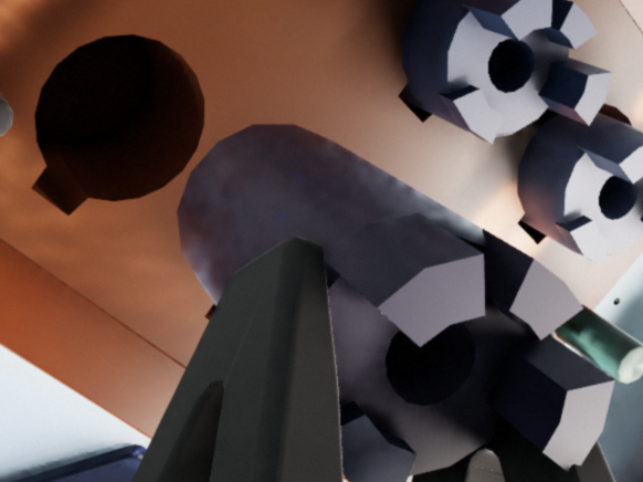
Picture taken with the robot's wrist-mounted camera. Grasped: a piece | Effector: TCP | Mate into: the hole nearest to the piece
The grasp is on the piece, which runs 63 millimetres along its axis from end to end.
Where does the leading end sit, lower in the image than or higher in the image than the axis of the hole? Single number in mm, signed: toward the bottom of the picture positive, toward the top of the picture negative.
+4.1

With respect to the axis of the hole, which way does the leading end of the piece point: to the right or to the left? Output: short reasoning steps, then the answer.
Leading end at [273, 218]
50 mm back along its center line: [419, 350]
If it were straight, that would be at [448, 377]
The difference has a component of 28.8 px to the left
At about 8.74 px/mm, that's 28.8 / 8.74 = 3.3 mm
Its tail end leans asin(3.3 / 50) = 4° that way, so its leading end points to the right
Final answer: Right

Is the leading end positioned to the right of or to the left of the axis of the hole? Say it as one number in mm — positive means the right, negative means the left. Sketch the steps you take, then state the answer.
Leading end at [273, 218], hole at [115, 129]
Gap along the axis ≈ 40.3 mm
Pushed straight in, it lands at [190, 142]
Its miss has a component of 74.5 px to the right
Scale that way ≈ 5.7 px/mm
Offset = 74.5 / 5.7 = 13.1 mm
Final answer: +13.1

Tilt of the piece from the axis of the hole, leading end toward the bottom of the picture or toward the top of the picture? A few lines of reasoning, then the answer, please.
Leading end at [273, 218]
50 mm back along its center line: [419, 350]
If it were straight, that would be at [448, 377]
The difference has a component of 32.4 px toward the top of the picture
At about 8.54 px/mm, that's 32.4 / 8.54 = 3.8 mm
Its tail end leans asin(3.8 / 50) = 4° that way, so its leading end points toward the bottom of the picture
Final answer: Down
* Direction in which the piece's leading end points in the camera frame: [-0.37, -0.28, 0.89]
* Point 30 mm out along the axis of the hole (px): [163, 182]
